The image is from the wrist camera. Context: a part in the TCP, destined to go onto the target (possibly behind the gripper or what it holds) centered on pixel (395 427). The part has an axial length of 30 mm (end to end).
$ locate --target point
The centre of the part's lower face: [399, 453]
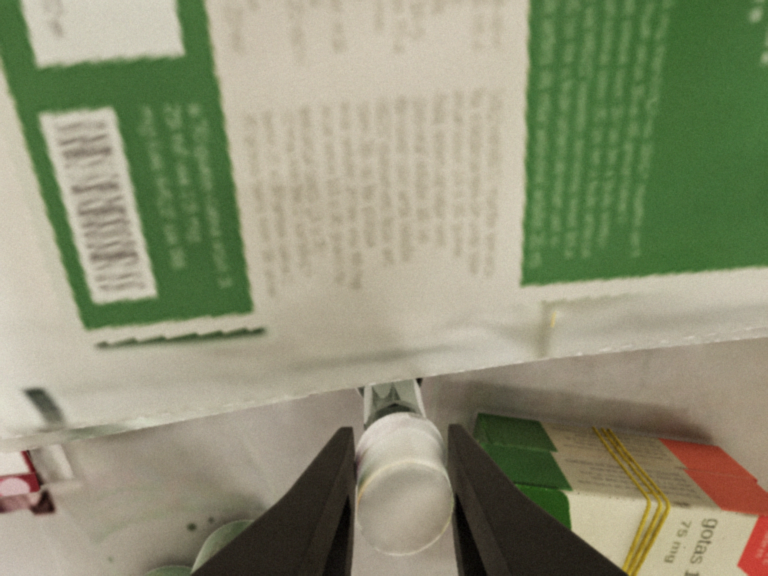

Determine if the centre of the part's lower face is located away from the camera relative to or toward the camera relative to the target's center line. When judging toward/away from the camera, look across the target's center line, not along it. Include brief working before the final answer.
Leading end at [399, 453], target at [395, 427]
Gap along the axis ≈ 15.0 mm
Pushed straight on, it lands at [395, 420]
Its miss has a component of 6.5 px toward the camera
Scale that way ≈ 3.23 px/mm
Offset = 6.5 / 3.23 = 2.0 mm
Final answer: Toward
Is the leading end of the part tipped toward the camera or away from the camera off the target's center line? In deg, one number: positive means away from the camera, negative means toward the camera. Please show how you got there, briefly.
Leading end at [399, 453]
20 mm back along its center line: [402, 488]
If it were straight, that would be at [404, 512]
The difference has a component of 21.8 px toward the camera
At about 4.13 px/mm, that's 21.8 / 4.13 = 5.3 mm
Its back end leans asin(5.3 / 20) = 15° that way, so its leading end points away from the camera
Final answer: 15
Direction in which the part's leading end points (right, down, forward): [-0.01, -0.01, 1.00]
